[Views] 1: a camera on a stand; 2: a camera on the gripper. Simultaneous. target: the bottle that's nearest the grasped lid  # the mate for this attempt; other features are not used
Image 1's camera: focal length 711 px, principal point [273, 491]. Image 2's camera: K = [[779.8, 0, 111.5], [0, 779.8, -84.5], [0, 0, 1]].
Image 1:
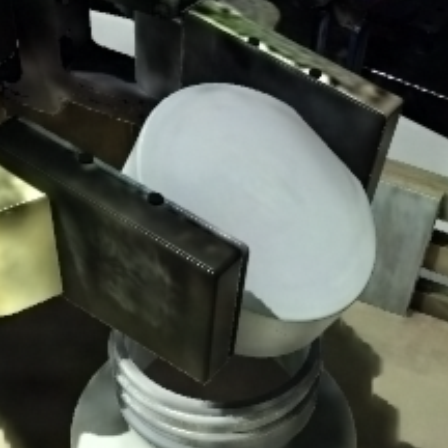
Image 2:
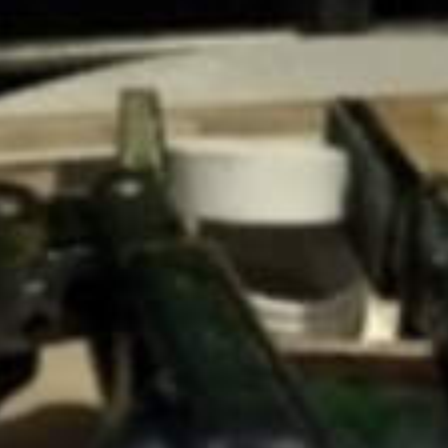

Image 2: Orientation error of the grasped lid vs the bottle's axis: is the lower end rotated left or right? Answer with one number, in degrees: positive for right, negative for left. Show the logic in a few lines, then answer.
Lower end at [245, 206]
10 mm back along its center line: [245, 153]
If it were straight, that would be at [249, 162]
The difference has a component of 5.3 px left
At about 5.2 px/mm, that's 5.3 / 5.2 = 1.0 mm
Its back end leans asin(1.0 / 10) = 6° that way, so its lower end points right
=> 6

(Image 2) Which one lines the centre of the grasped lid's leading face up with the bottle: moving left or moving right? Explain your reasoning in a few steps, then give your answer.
Lower end at [245, 206], bottle at [279, 244]
Gap along the axis ≈ 11.2 mm
Pushed straight on, it lands at [241, 254]
Its miss has a component of 36.5 px left
Scale that way ≈ 5.08 px/mm
Offset = 36.5 / 5.08 = 7.2 mm
=> Right

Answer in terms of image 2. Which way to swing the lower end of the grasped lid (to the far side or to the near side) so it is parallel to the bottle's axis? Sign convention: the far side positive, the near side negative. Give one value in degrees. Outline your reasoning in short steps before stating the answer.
If it were straight, the grasped lid would be seen about 55° from end-on
It's seen about 82° from end-on
Its back end leans 82 - 55 = 27° to the far side, so its lower end points to the near side
=> 27

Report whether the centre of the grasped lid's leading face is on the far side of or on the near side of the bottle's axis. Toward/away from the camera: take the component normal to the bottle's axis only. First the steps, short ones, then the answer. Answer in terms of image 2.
Image 2: lower end at [245, 206], bottle at [279, 244]
Image 1: lower end at [234, 243], bottle at [220, 331]
Let g be the gap along the axis, d the offset away from image 2's camera, and s the offset to the right in image 2
s ≈ -7.2 mm
In image 2 it looks 5.8 mm out along the axis: 0.79 g + 0.61 d + 0.02 s = 5.8
In image 1 it looks 13.9 mm out along the axis: 0.72 g - 0.51 d - 0.47 s = 13.9
Solving: g = 11.2 mm, d = -4.8 mm
=> Near side
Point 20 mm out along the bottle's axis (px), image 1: [222, 227]
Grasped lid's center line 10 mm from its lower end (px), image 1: [262, 205]
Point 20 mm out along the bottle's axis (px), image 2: [287, 159]
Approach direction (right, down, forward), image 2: [-0.02, 0.96, 0.27]
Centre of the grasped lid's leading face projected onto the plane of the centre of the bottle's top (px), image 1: [232, 297]

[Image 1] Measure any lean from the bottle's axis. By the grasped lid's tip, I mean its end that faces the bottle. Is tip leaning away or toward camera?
away

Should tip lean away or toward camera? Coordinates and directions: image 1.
toward
